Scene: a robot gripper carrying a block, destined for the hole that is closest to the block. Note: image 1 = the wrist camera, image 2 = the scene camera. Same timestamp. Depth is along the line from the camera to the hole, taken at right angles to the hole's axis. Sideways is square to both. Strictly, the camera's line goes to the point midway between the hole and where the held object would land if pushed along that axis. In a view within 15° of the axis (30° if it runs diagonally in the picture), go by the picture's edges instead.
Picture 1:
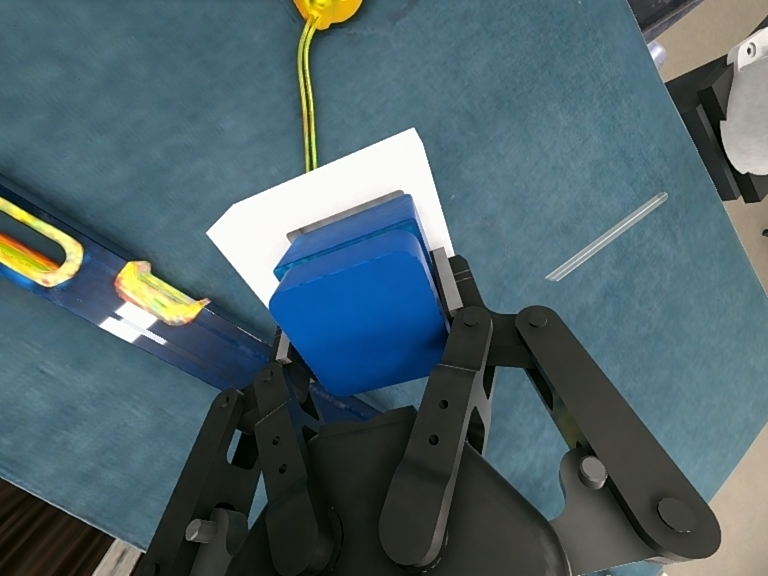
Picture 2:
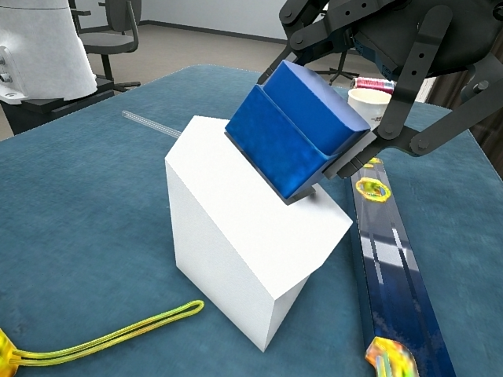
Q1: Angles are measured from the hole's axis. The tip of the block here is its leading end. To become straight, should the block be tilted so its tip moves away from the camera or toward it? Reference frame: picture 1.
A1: It should be tilted so its tip moves toward the camera.
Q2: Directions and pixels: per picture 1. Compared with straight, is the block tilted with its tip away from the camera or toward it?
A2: It's tilted with its tip away from the camera.
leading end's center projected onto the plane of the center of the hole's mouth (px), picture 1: (374, 264)
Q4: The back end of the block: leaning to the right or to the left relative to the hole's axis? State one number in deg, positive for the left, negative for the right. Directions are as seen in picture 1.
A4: 3
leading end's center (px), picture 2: (276, 156)
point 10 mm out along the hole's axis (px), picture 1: (366, 273)
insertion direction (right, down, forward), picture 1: [-0.02, -0.60, 0.80]
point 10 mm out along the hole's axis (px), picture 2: (283, 154)
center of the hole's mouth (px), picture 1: (366, 263)
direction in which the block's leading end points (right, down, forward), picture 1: [0.03, -0.53, 0.85]
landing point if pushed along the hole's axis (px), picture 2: (272, 160)
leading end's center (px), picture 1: (374, 269)
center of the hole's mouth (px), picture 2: (274, 164)
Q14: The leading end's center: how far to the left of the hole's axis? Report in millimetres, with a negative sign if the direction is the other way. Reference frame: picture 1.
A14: -4.3
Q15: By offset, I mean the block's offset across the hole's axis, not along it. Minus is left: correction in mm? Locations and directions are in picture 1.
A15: -4.3 mm
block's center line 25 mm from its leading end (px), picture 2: (299, 131)
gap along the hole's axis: 4.3 mm
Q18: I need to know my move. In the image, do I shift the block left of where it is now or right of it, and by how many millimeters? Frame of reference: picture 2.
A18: Right of it, 2.9 mm
